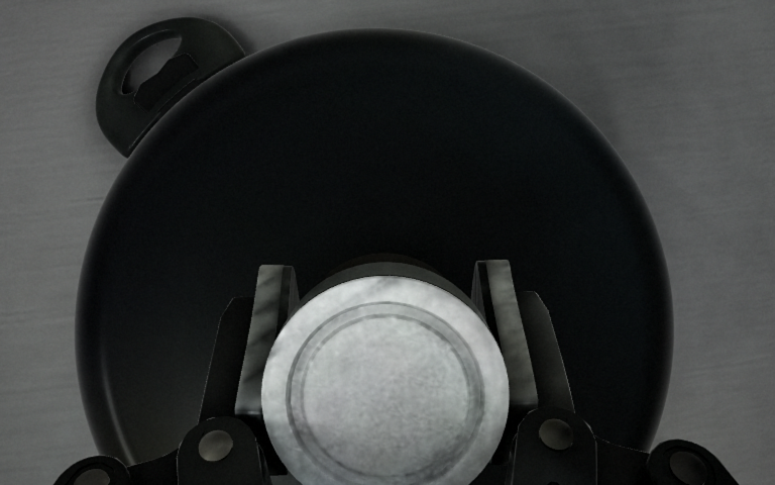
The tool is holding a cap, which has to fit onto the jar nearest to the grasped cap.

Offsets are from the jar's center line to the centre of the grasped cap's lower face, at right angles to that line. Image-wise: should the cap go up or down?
Up
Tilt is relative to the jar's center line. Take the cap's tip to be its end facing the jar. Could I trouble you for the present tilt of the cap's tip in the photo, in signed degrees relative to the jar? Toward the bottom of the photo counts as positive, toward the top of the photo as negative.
-10.9°
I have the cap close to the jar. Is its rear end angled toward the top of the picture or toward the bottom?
Bottom
